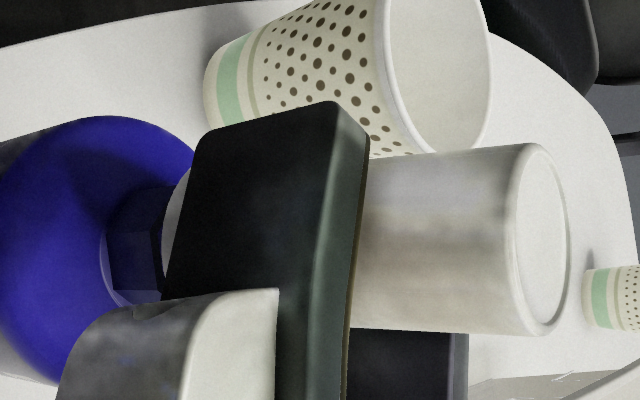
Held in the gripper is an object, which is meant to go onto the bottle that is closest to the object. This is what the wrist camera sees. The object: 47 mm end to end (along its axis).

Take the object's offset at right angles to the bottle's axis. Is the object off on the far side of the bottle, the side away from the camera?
No
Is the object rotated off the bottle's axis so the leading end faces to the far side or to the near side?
near side
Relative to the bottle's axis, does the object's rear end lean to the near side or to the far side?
far side
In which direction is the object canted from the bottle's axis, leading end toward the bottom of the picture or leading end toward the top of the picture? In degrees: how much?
up, 1°
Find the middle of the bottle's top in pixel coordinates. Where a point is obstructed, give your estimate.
x=208, y=248
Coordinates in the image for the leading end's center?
x=233, y=246
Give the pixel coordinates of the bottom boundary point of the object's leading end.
x=236, y=342
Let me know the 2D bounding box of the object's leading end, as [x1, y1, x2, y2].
[159, 152, 293, 342]
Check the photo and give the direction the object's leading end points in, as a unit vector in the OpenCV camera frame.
[-0.81, 0.06, 0.59]
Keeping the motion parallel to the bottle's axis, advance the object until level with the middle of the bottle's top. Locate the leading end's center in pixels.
x=198, y=248
